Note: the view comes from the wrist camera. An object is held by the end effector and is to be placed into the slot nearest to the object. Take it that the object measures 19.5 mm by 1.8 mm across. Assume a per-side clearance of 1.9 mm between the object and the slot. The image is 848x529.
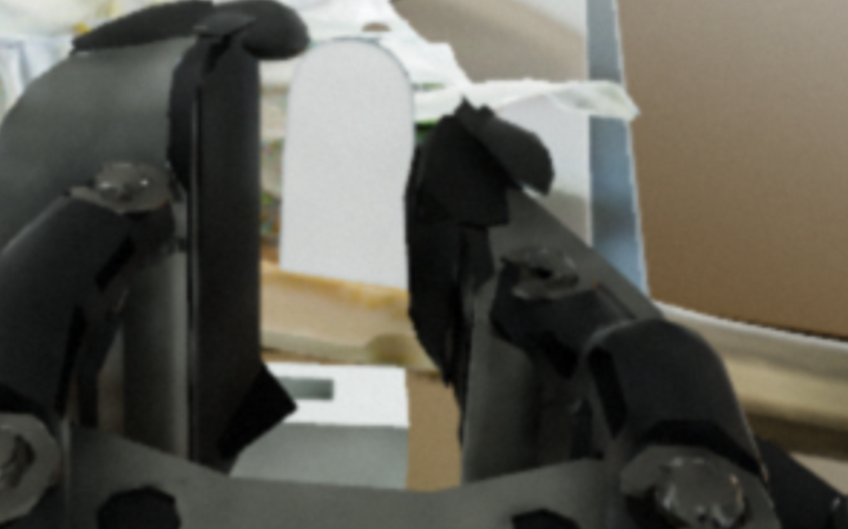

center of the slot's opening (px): (263, 387)
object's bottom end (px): (344, 278)
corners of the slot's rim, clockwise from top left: (194, 373), (334, 378), (334, 401), (189, 396)
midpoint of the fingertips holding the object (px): (346, 162)
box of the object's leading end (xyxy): [278, 265, 411, 291]
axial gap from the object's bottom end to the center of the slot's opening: 26.7 mm
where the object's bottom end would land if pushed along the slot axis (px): (339, 428)
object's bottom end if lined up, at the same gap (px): (264, 242)
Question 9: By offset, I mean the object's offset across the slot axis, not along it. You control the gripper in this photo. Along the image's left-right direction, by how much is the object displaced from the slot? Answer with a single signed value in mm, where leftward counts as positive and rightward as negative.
-12.1 mm
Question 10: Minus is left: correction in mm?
-12.1 mm
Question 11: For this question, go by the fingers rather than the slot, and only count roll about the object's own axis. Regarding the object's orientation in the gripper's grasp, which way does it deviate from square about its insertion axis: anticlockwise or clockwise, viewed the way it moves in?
Clockwise
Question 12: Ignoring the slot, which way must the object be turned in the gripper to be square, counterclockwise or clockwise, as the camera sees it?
It must be turned counterclockwise in the gripper.
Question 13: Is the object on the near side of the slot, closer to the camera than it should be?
Yes
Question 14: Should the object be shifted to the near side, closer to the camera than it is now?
No
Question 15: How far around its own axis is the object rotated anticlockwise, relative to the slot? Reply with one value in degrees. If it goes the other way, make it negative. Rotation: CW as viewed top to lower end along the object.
-12
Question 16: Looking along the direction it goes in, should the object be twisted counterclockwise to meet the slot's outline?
Yes.
